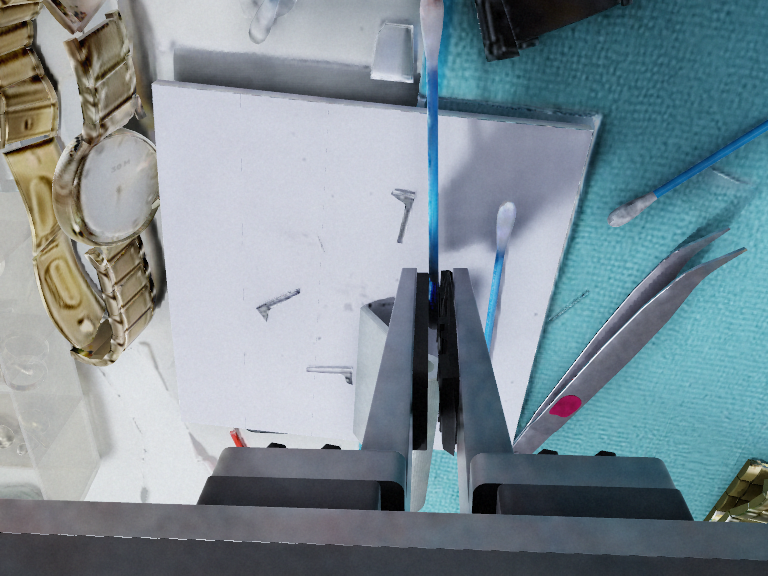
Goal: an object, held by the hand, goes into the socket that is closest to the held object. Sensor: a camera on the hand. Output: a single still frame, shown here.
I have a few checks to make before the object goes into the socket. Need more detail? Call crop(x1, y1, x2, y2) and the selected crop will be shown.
crop(340, 210, 530, 400)
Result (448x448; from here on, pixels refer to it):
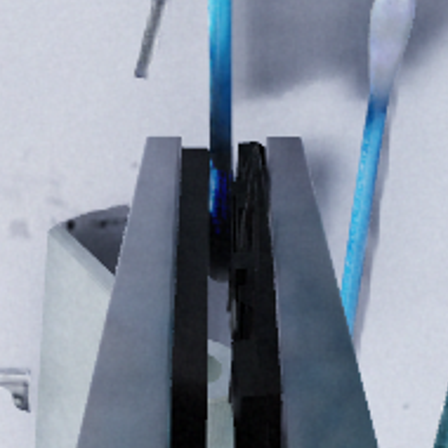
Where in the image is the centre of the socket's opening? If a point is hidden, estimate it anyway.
(195, 367)
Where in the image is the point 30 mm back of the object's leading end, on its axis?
(221, 32)
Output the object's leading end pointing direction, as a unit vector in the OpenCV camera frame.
[0.04, 0.88, 0.47]
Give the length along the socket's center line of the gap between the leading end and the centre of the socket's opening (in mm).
11.4 mm
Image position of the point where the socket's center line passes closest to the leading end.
(205, 285)
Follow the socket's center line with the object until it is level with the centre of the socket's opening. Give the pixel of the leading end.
(211, 360)
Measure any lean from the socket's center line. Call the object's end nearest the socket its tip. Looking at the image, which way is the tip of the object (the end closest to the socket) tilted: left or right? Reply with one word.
right
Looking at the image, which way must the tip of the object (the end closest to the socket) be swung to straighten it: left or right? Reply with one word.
left
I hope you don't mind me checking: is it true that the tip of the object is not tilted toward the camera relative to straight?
No
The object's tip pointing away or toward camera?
toward
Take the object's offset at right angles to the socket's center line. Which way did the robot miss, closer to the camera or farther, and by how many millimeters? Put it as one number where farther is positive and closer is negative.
+1.7 mm
